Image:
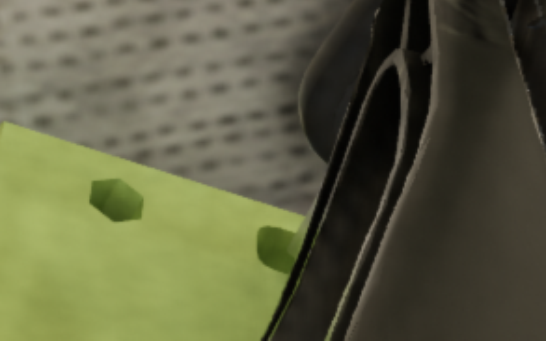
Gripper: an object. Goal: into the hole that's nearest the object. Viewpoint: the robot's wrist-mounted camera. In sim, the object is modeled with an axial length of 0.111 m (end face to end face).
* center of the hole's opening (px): (289, 252)
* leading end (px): (309, 254)
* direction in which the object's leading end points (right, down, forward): [-0.43, 0.68, 0.60]
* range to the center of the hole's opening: 18.1 cm
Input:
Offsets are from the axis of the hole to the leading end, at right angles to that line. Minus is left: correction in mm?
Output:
-2.0 mm
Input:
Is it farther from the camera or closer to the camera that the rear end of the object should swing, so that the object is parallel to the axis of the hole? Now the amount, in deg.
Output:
12° farther
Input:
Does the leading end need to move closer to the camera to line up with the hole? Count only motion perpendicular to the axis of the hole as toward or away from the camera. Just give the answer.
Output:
no
